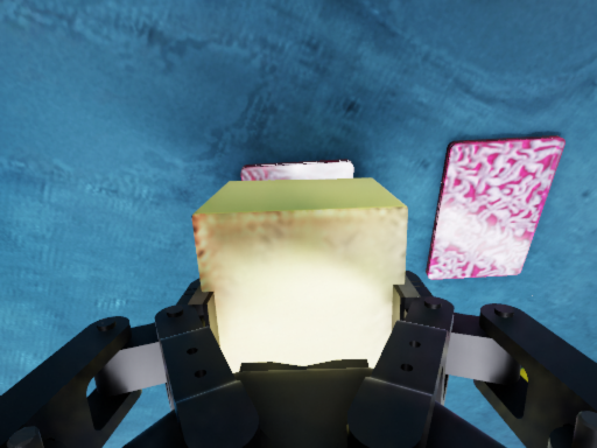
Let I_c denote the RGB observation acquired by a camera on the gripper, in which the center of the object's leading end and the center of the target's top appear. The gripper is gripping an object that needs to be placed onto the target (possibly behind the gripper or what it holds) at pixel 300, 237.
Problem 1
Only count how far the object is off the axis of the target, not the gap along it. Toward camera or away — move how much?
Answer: 3.8 mm away from the camera.

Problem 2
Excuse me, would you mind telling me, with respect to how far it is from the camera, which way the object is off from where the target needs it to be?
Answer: Too near the camera

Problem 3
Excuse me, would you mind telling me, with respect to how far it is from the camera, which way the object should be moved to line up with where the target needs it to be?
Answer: Farther from the camera

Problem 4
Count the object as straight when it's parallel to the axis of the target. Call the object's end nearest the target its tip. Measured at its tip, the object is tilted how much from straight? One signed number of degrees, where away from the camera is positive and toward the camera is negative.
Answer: +15°

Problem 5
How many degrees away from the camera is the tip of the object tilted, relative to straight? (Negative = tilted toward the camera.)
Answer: 15°

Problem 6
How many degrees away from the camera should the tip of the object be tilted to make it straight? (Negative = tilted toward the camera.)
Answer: -15°

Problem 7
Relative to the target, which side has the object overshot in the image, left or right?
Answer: Right
